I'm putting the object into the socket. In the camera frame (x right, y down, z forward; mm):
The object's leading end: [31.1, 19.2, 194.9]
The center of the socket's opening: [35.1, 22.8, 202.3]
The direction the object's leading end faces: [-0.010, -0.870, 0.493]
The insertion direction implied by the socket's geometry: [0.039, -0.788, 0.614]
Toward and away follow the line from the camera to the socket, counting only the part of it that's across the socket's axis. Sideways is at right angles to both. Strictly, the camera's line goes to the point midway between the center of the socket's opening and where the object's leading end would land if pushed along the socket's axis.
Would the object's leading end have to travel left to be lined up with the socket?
No

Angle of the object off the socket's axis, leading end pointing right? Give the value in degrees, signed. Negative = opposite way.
-1

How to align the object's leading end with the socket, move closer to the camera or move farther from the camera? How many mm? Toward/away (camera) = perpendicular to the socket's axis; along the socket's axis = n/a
Farther, 8.5 mm

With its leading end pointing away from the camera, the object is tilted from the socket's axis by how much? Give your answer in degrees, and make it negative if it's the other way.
-9
